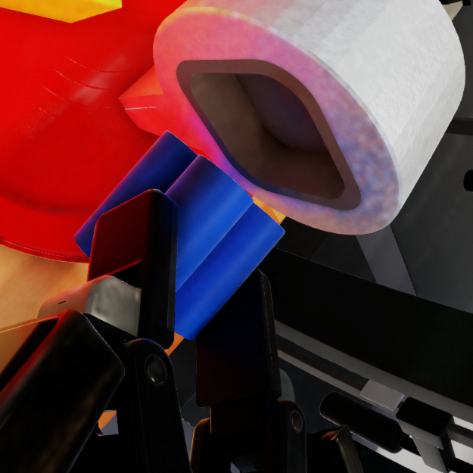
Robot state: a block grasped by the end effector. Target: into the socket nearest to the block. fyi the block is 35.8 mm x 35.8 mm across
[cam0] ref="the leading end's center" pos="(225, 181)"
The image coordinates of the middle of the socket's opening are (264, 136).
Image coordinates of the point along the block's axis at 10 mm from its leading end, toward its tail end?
(201, 209)
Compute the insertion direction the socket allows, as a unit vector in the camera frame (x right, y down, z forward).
[0.60, -0.66, 0.46]
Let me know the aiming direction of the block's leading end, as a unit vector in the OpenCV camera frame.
[0.64, -0.74, 0.20]
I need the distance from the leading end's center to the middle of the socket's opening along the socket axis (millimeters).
7.4
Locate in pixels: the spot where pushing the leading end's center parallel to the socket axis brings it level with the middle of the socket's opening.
(241, 162)
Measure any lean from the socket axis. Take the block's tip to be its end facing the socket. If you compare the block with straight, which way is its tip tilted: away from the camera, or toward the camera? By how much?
Toward the camera, 16 degrees
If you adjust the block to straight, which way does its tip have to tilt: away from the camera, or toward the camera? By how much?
Away from the camera, 16 degrees
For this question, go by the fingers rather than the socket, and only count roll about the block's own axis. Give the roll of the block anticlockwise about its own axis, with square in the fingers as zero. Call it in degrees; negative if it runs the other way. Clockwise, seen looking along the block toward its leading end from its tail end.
-7
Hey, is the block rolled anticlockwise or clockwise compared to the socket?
Clockwise
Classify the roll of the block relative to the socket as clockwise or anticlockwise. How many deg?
7° clockwise
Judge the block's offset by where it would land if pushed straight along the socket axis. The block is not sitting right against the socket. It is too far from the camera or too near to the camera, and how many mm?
Too far from the camera, by 21.0 mm.
